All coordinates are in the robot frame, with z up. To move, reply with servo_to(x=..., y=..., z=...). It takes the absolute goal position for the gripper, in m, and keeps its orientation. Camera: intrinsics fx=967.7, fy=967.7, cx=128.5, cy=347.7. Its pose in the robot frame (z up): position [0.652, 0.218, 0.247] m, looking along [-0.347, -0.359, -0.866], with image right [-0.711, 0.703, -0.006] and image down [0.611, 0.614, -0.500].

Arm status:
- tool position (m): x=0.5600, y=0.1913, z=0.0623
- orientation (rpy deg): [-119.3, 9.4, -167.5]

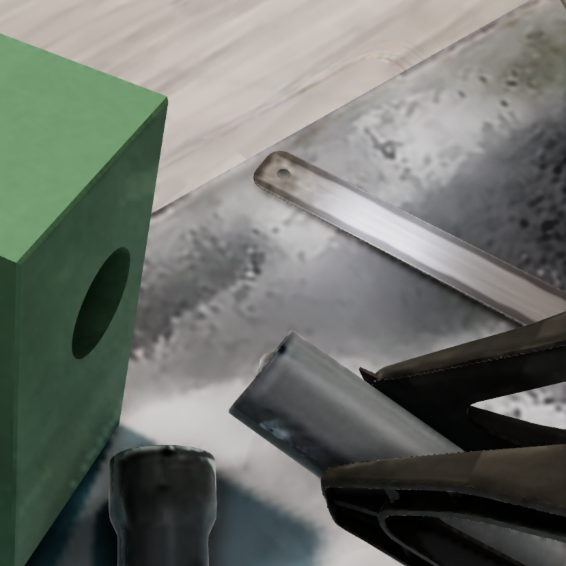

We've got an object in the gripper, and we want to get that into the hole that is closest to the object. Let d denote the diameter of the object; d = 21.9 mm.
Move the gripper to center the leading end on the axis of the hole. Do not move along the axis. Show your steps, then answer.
Now at x=0.5600, y=0.1913, z=0.0623
Move by x=0.0019, y=0.0006, z=0.0024
x: 0.5600 + 0.0019 = 0.5619
y: 0.1913 + 0.0006 = 0.1919
z: 0.0623 + 0.0024 = 0.0647
Answer: servo_to(x=0.5619, y=0.1919, z=0.0647)
